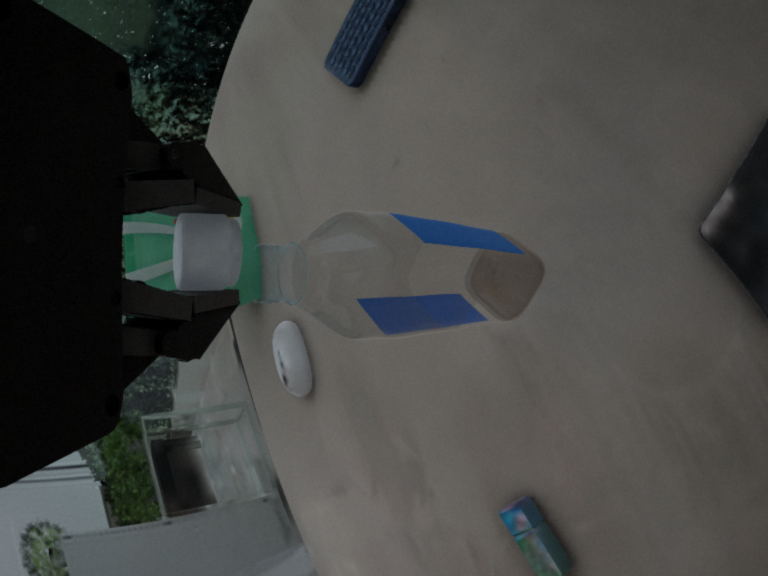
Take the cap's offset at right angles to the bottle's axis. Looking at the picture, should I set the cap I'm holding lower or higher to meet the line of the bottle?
lower
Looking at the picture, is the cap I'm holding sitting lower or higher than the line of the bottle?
higher
